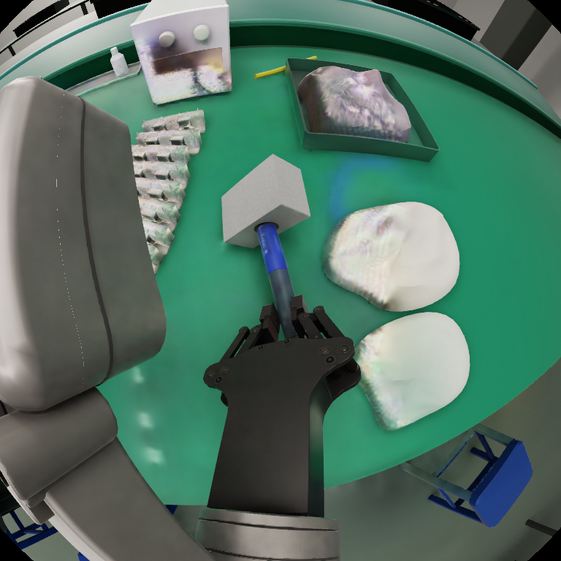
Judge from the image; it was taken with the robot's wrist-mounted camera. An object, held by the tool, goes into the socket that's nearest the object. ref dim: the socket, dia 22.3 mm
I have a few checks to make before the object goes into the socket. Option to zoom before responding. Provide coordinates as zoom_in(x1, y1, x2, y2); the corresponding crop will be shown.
zoom_in(210, 200, 310, 300)
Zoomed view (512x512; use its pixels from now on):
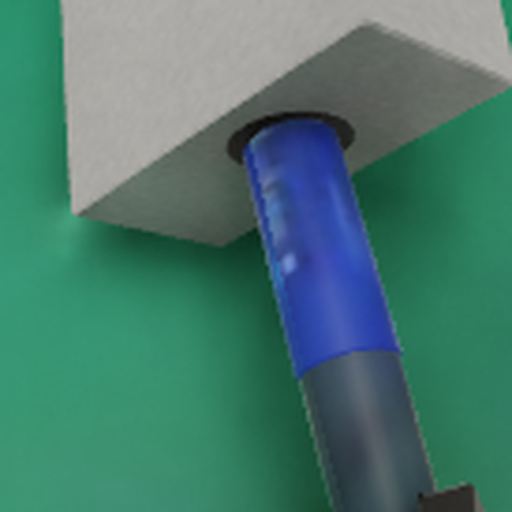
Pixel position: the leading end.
(289, 140)
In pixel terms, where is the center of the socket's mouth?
(290, 142)
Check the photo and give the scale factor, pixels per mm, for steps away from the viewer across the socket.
2.6
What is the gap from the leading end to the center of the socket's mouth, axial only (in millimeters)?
1
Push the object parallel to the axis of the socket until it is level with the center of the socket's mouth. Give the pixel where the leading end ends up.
(288, 134)
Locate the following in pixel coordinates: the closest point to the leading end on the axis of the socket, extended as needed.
(291, 148)
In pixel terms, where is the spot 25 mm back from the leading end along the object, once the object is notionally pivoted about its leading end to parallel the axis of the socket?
(306, 276)
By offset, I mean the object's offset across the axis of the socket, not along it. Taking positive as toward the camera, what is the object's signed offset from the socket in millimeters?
+3 mm
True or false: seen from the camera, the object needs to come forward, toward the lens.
False
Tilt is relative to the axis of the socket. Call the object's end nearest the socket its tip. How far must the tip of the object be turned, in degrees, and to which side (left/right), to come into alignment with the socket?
7 degrees, right
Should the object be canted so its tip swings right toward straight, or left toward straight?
Right
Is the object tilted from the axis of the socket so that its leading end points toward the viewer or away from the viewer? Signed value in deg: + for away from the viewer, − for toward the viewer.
1
